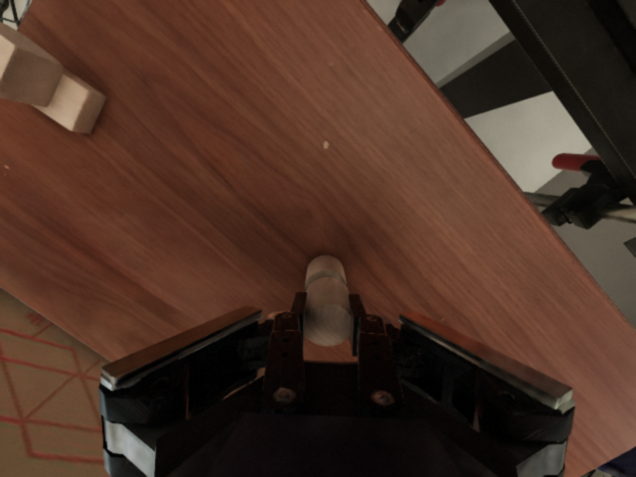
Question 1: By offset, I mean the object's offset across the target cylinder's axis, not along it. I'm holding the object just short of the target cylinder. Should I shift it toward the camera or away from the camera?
I should shift it toward the camera.

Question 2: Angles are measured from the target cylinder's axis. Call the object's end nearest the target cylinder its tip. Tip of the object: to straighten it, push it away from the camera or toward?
Away

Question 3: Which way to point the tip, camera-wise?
Away from the camera.

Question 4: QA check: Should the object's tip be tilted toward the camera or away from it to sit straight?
The tip should be tilted 3° away from the camera.
